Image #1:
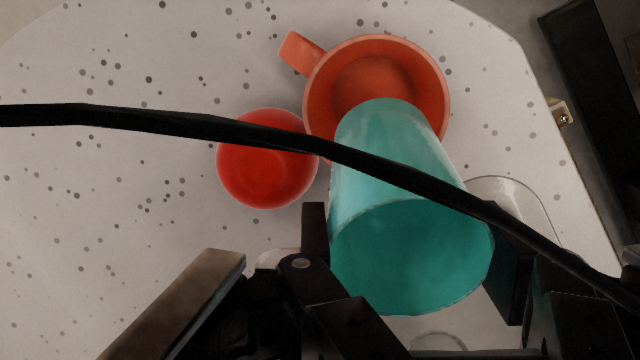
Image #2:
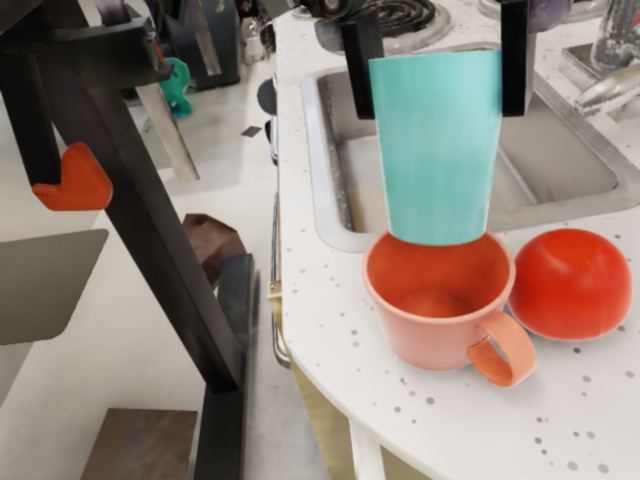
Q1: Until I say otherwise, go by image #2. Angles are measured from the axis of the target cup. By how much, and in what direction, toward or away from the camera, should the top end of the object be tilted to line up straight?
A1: 23° toward the camera
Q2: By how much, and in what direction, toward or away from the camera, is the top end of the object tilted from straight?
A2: 23° away from the camera
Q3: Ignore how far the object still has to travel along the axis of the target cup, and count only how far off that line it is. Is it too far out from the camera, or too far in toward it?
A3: Too far out from the camera, 10.6 mm.
